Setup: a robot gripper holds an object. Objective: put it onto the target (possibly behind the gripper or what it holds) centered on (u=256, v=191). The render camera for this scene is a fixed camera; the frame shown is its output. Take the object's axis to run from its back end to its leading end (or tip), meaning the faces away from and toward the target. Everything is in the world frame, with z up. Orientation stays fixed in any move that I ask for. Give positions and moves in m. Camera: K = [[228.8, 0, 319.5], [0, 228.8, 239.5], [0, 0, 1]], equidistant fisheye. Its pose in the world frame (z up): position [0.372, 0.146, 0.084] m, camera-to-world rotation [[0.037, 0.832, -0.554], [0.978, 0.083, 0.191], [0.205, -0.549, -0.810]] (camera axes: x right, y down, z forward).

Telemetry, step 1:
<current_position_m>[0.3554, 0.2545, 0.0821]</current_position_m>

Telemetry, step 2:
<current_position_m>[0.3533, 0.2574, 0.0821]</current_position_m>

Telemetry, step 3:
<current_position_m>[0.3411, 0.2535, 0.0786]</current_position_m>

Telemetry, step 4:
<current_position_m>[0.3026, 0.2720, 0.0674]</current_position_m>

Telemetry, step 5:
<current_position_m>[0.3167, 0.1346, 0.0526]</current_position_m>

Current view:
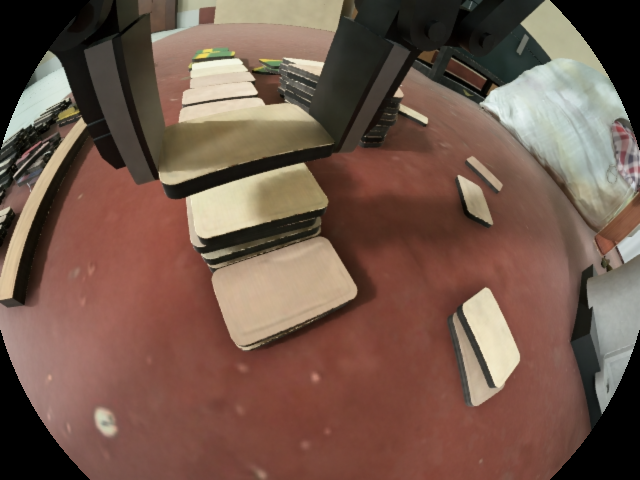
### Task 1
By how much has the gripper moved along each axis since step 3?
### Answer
[-0.0244, -0.1189, -0.0260]
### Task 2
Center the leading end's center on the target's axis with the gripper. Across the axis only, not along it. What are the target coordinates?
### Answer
[0.3135, 0.1385, 0.0526]
